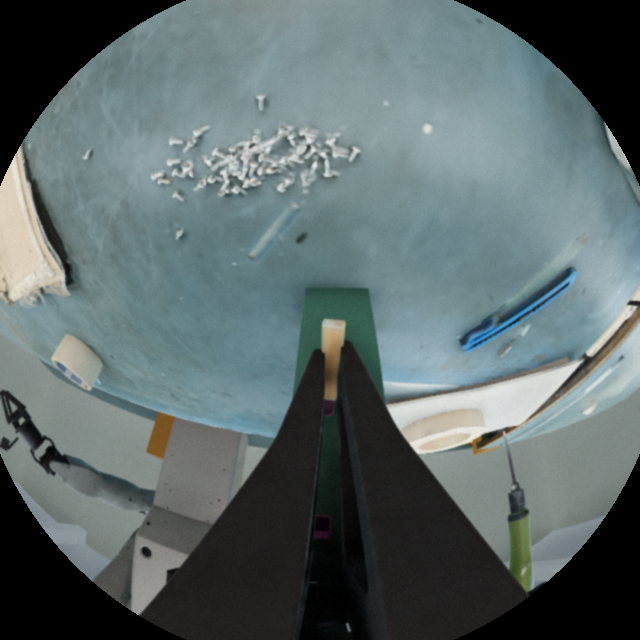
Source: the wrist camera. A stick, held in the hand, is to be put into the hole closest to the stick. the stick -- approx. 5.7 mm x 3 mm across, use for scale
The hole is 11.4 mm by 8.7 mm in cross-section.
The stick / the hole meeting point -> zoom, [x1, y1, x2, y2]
[280, 330, 380, 430]
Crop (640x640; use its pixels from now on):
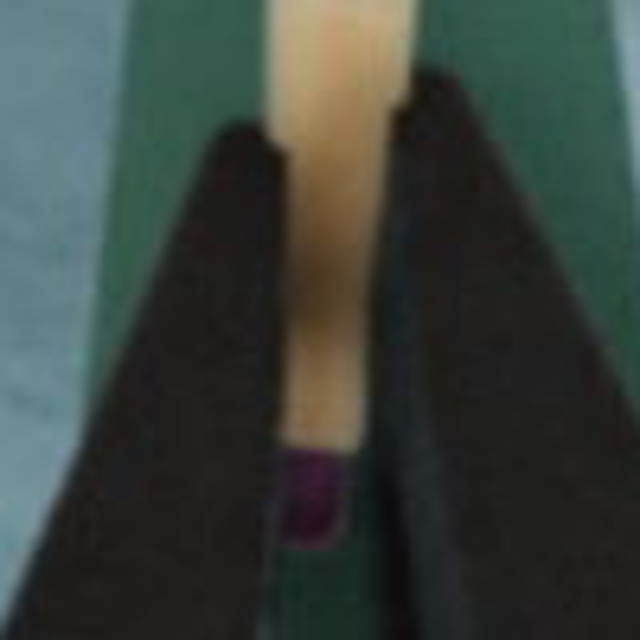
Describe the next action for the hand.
Roll the stick 6 deg counterclockwise, as seen from its back end. Shift the stick 4.2 mm left. Then push it straight in.
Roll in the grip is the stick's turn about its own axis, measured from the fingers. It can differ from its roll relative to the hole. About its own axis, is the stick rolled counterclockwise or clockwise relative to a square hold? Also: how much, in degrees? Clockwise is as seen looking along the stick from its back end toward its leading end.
6 deg clockwise
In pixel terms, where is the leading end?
[315, 430]
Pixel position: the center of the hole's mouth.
[251, 480]
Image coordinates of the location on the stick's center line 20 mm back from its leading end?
[326, 270]
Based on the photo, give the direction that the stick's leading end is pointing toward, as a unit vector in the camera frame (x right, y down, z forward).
[0.00, 0.67, 0.74]
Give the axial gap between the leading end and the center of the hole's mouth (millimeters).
8.6
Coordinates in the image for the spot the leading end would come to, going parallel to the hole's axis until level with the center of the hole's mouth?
[314, 485]
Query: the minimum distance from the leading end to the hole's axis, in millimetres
4.2
